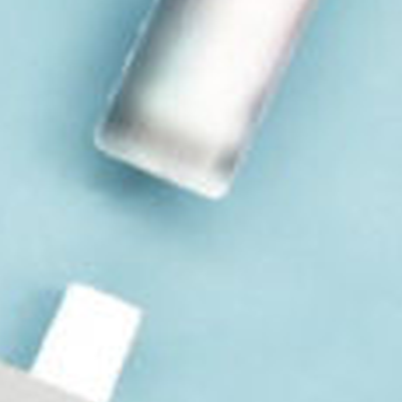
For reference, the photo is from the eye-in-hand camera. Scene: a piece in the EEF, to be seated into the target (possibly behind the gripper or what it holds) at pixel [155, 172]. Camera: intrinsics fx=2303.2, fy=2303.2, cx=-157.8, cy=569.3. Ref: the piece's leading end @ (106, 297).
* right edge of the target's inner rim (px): (211, 197)
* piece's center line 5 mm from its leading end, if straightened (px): (80, 355)
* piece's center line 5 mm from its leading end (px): (81, 356)

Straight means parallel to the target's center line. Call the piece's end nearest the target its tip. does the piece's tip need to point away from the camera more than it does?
no

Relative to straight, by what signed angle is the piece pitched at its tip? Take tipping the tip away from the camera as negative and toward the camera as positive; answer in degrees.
-8°
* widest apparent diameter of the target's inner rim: 120 px
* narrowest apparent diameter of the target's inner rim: 4 px
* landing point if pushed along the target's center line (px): (162, 174)
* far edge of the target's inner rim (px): (156, 171)
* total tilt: 9°
